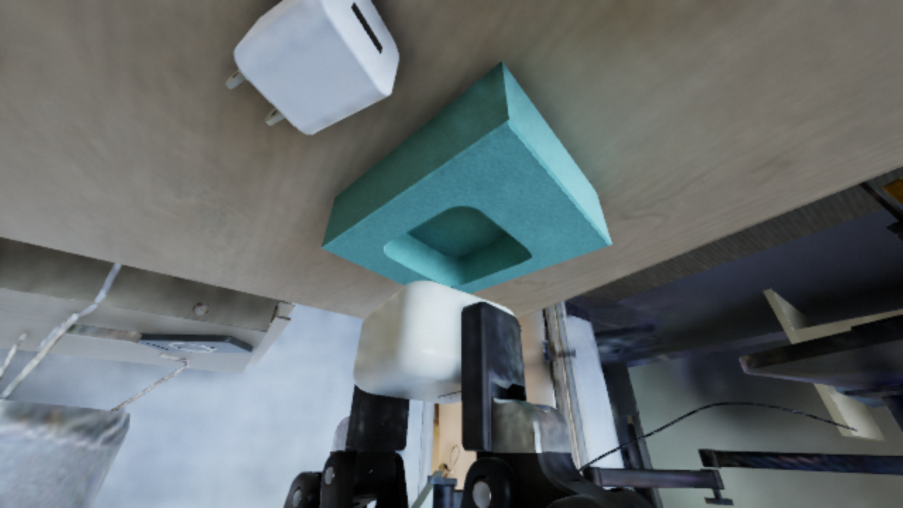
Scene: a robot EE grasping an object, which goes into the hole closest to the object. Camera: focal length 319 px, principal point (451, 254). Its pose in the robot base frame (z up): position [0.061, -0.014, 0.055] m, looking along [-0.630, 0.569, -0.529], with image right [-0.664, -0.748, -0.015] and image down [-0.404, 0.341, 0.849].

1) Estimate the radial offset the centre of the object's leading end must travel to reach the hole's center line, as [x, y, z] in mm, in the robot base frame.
[-6.4, -3.5, 0.0]

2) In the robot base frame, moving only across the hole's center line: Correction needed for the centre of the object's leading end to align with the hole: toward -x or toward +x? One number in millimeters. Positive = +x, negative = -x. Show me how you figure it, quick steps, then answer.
Move to the right ≈ 6.9 mm, along [-0.68, -0.74, 0.00]
Move away from the viewer ≈ 2.3 mm, along [-0.74, 0.68, 0.00]
x: 6.9 × -0.68 + 2.3 × -0.74 = -6.4 mm
Answer: -6.4

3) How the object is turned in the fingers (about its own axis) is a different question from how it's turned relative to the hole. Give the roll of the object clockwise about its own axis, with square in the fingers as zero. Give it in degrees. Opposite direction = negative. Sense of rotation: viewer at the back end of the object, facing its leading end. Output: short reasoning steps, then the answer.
Across its leading end, its midline runs from (389, 295) to (479, 323)
Square in the fingers, that would run from (397, 291) to (471, 326)
So it's rolled about 14° anticlockwise
Answer: -14

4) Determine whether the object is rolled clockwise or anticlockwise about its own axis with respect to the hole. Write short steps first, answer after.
Across its leading end, its midline runs from (389, 295) to (479, 323)
Matched to the hole, that would run from (397, 291) to (471, 326)
So it's rolled about 14° anticlockwise
Answer: Anticlockwise

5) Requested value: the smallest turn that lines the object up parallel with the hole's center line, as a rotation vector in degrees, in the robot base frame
[-1, -2, 0]

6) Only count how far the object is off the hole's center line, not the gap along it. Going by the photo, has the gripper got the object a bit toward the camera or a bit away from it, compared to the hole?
A bit toward the camera, 2.3 mm.

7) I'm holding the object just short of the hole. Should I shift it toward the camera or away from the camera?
I should shift it away from the camera.

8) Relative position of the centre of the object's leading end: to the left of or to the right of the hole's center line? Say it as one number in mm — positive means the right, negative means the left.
-6.9

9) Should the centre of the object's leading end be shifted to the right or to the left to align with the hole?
Right

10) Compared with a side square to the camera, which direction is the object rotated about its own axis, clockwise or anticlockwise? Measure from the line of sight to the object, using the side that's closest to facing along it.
Clockwise
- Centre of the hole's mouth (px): (456, 253)
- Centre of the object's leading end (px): (438, 310)
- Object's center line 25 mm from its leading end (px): (434, 380)
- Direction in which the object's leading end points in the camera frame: [0.03, -0.83, 0.56]
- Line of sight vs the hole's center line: 58°
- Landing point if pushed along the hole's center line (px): (440, 250)
